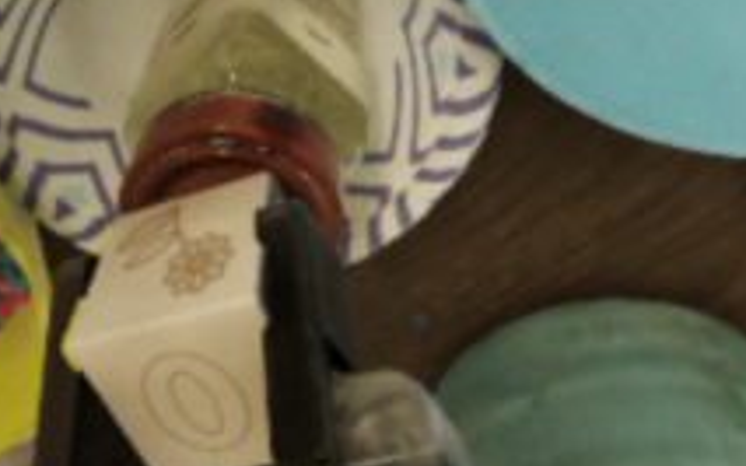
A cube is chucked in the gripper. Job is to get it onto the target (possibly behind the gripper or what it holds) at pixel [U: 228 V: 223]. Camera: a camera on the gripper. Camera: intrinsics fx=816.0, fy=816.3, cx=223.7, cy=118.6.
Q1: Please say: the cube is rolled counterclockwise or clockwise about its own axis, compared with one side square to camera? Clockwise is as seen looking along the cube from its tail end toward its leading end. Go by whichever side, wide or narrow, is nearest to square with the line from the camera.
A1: Counterclockwise
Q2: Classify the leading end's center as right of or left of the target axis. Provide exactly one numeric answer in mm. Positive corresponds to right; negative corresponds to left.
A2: 0
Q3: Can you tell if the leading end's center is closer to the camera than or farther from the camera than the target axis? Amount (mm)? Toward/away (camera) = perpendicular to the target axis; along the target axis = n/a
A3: 6 mm closer
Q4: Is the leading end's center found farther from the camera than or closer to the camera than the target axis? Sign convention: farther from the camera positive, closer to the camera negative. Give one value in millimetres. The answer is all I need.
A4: -6
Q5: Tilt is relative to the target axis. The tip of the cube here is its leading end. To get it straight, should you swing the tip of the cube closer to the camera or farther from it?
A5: closer
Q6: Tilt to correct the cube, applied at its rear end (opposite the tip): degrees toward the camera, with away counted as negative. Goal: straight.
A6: -4°
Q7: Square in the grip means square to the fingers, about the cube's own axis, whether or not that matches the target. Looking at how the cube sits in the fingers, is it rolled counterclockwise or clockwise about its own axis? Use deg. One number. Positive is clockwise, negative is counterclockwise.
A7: 0
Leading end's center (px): x=224, y=263
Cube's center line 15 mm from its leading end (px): x=213, y=325
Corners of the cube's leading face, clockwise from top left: x=107, y=218, x=271, y=167, x=337, y=306, x=183, y=345
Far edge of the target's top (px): x=217, y=303
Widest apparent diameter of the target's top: 229 px
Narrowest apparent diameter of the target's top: 173 px
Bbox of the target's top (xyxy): [116, 128, 342, 302]
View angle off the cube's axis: 40°
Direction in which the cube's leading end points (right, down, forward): [0.11, -0.49, 0.87]
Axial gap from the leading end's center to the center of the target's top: 18 mm
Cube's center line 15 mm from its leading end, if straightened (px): x=214, y=330
